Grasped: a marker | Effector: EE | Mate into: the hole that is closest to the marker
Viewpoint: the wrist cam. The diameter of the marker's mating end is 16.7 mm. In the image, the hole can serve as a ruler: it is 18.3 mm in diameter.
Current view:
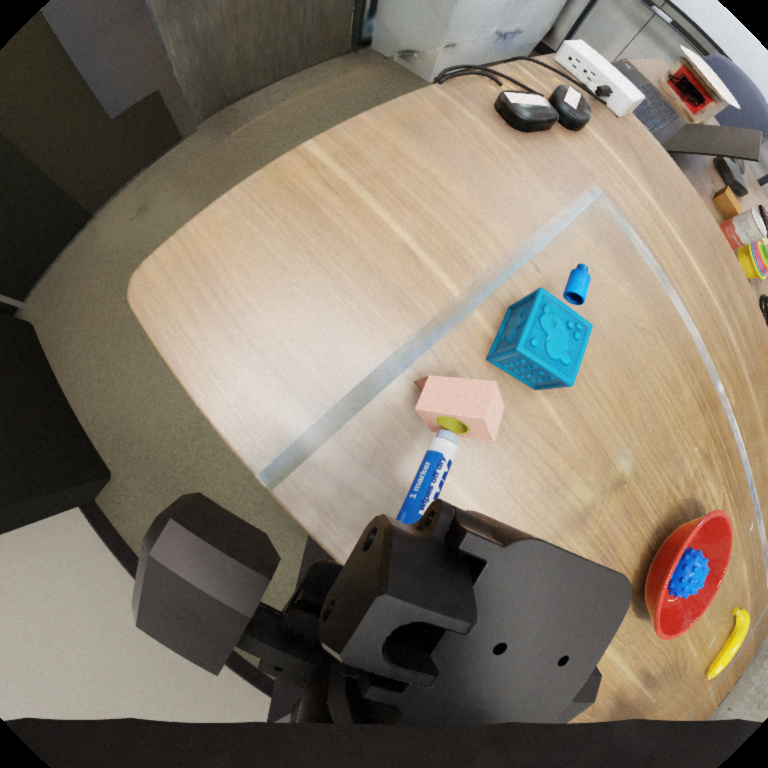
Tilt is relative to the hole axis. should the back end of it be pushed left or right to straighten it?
right
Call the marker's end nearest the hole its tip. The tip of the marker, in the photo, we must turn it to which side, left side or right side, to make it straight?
left
